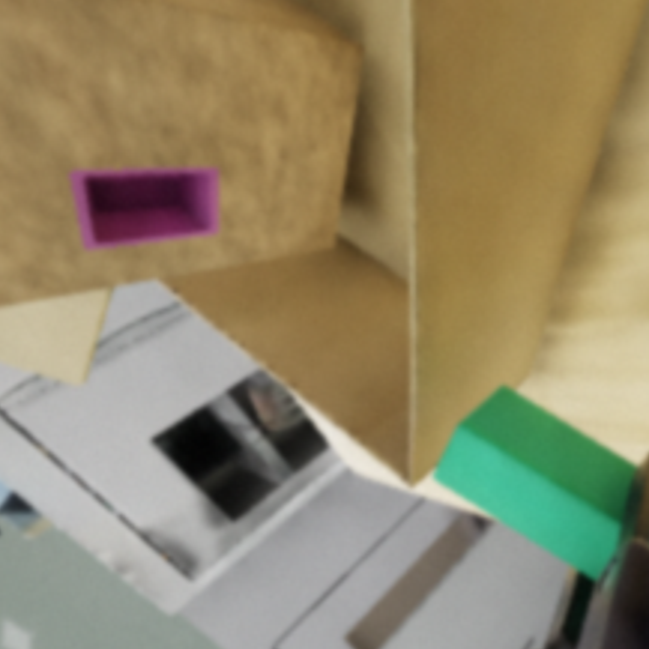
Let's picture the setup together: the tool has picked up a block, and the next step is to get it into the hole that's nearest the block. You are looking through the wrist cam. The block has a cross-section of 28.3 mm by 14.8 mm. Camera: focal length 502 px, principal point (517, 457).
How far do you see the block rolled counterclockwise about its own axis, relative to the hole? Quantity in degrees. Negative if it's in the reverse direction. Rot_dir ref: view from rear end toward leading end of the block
-11.3

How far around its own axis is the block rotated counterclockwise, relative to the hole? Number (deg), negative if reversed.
-11.3

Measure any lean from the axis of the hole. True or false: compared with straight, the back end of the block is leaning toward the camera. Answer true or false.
false

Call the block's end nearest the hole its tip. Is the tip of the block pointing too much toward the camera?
Yes

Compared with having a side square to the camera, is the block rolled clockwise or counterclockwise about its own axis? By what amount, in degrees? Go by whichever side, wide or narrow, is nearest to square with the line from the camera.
29.1° counterclockwise

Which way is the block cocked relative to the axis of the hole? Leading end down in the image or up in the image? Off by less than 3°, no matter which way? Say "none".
down

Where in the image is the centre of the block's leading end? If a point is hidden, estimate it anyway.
(469, 427)

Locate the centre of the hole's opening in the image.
(155, 206)

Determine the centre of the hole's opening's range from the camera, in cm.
16.8 cm

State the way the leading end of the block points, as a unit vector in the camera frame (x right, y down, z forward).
[-0.85, -0.53, 0.03]

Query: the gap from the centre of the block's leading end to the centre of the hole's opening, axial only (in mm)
99.4

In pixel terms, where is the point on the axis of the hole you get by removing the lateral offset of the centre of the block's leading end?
(457, 441)

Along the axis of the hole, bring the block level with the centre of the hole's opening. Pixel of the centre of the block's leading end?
(166, 194)

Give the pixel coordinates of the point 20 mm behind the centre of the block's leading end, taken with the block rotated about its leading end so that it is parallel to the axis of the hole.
(540, 481)
